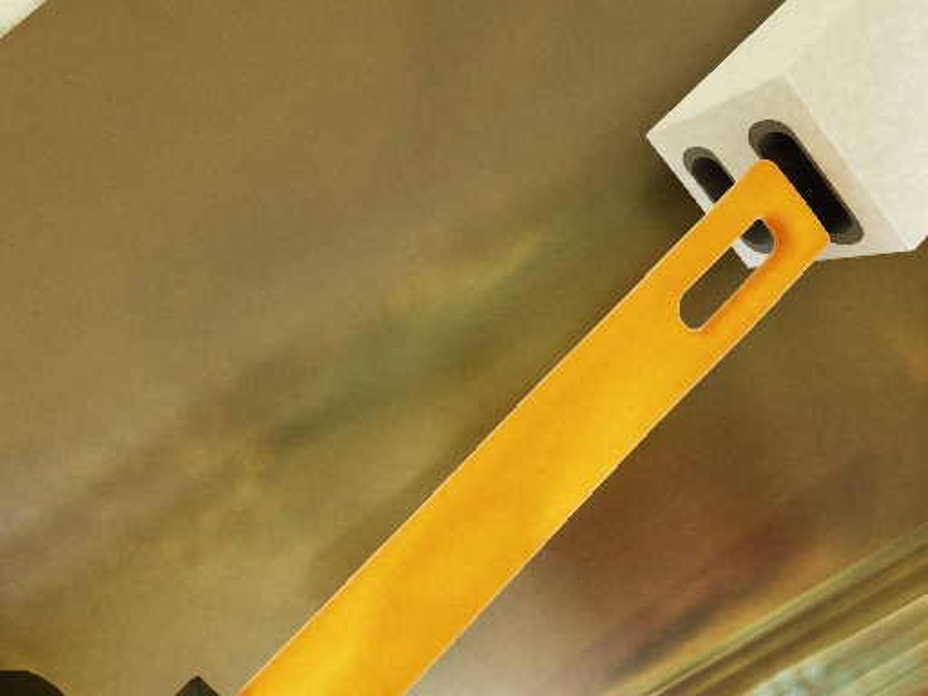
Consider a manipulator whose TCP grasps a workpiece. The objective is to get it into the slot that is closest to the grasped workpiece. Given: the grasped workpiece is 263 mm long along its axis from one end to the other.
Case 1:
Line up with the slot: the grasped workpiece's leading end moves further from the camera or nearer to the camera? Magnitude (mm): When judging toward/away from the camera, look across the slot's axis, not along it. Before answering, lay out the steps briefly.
Leading end at (797, 198), slot at (804, 184)
Gap along the axis ≈ 5.3 mm
Pushed straight in, it lands at (815, 179)
Its miss has a component of 10.4 px nearer to the camera
Scale that way ≈ 3.18 px/mm
Offset = 10.4 / 3.18 = 3.3 mm
=> 3.3 mm further
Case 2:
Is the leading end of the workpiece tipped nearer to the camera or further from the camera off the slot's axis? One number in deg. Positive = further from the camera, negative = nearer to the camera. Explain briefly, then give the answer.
If it were straight, the workpiece would be seen about 58° from end-on
It's seen about 57° from end-on
Its rear end leans 58 - 57 = 1° nearer to the camera, so its leading end points further from the camera
=> 1
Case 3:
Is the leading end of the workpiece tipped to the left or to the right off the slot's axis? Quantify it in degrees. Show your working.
Leading end at (797, 198)
50 mm back along its center line: (618, 387)
If it were straight, that would be at (614, 385)
The difference has a component of 4.6 px to the right
At about 5.82 px/mm, that's 4.6 / 5.82 = 0.8 mm
Its rear end leans asin(0.8 / 50) = 1° that way, so its leading end points to the left
=> 1° left
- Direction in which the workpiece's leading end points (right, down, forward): [0.70, -0.69, 0.19]
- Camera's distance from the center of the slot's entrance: 17.2 cm
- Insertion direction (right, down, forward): [0.71, -0.68, 0.17]
